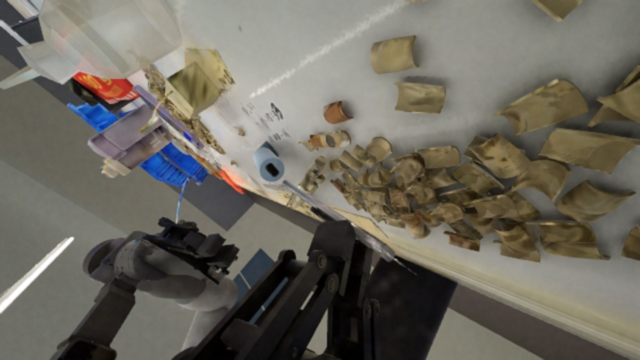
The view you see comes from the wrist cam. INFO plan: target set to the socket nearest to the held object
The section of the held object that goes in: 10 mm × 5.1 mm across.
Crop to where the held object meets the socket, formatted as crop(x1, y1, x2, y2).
crop(250, 140, 350, 240)
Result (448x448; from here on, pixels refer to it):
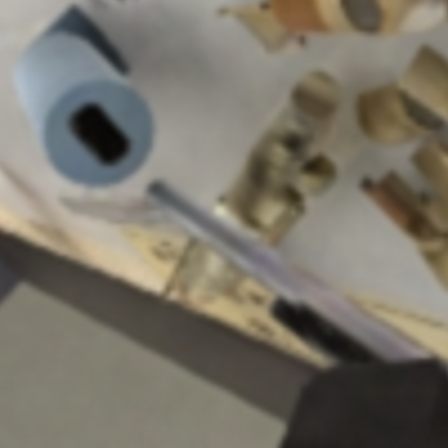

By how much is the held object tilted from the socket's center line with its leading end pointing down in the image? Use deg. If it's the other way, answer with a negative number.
2.5

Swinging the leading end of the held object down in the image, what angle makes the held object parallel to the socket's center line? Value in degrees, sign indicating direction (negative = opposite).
-2.5

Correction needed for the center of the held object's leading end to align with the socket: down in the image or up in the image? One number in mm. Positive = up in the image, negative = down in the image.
13.1

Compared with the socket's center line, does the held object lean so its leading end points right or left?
left

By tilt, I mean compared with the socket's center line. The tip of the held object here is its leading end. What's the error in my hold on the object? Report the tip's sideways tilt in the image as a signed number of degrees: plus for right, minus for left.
-8.5°

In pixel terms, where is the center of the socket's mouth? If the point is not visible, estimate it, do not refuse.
(100, 135)

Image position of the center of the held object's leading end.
(168, 200)

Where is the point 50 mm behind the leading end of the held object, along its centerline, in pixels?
(300, 291)

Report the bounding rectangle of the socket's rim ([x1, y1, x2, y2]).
[73, 107, 127, 161]

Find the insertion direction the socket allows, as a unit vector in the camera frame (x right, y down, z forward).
[-0.37, -0.30, 0.88]

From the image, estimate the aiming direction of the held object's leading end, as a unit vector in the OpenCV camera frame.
[-0.51, -0.24, 0.83]

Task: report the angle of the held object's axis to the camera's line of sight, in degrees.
27.3 degrees

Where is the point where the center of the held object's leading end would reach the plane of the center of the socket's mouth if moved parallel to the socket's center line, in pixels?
(164, 195)

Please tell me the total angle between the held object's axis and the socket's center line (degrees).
8.8 degrees
